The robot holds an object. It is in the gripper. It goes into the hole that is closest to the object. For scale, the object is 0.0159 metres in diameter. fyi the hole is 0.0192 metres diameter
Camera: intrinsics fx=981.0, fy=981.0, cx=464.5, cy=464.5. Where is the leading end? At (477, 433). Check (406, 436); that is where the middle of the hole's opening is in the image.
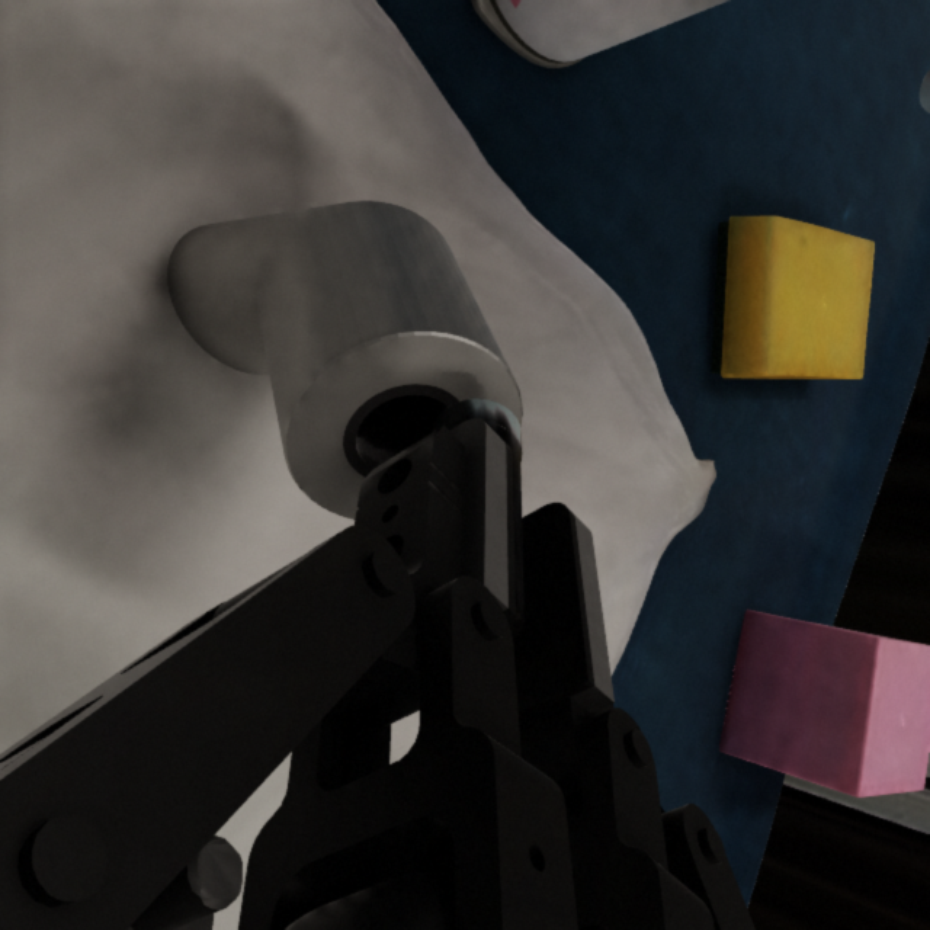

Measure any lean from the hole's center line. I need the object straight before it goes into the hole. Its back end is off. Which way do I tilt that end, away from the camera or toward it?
Away from the camera.

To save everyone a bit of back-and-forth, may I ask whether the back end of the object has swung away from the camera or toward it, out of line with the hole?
Toward

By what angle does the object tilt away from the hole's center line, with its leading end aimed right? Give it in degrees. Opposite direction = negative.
14.8

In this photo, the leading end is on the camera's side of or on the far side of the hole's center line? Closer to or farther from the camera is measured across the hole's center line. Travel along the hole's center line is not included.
Camera's side
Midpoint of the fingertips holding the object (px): (486, 527)
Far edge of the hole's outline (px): (420, 471)
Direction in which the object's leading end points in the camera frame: [0.02, -0.65, 0.76]
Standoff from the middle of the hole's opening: 8 mm
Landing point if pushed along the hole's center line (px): (465, 405)
